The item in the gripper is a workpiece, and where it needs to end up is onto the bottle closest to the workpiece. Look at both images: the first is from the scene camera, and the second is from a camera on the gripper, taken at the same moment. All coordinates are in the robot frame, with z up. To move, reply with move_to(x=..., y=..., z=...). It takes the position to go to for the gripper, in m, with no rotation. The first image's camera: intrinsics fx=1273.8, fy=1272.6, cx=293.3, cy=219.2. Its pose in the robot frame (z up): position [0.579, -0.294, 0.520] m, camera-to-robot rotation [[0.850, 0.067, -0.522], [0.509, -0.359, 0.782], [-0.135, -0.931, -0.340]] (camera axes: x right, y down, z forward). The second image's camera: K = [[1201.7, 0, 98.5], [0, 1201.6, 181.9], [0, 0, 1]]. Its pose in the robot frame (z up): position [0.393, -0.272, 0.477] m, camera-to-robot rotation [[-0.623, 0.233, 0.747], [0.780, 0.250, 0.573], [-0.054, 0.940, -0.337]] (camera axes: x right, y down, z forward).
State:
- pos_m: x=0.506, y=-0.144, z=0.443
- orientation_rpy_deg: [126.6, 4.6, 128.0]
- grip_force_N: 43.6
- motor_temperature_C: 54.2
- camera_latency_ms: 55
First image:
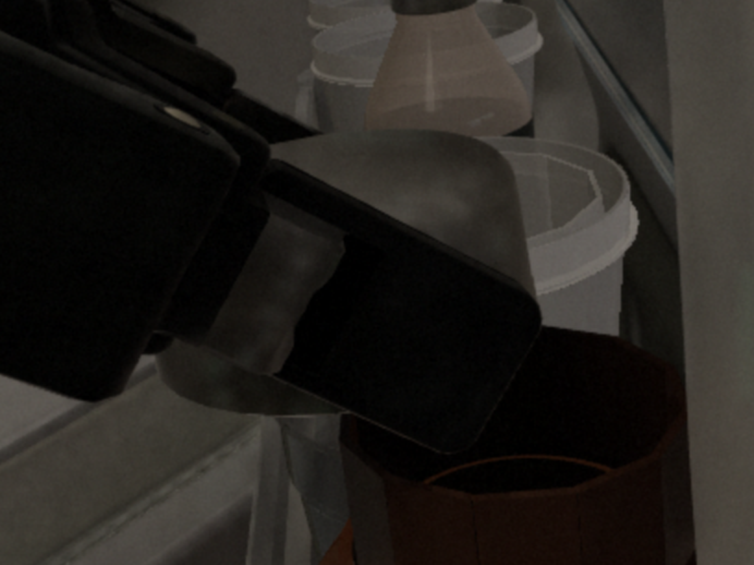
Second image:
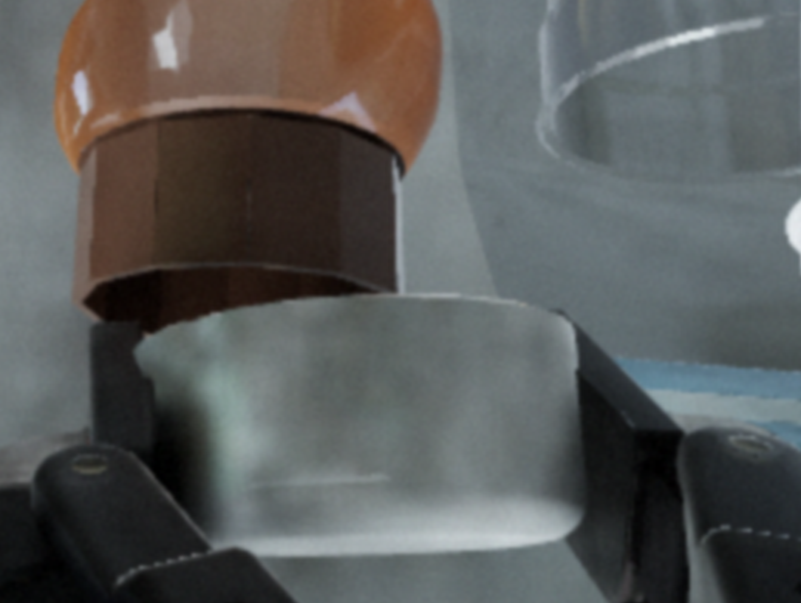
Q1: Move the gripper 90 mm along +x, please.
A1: move_to(x=0.596, y=-0.144, z=0.443)
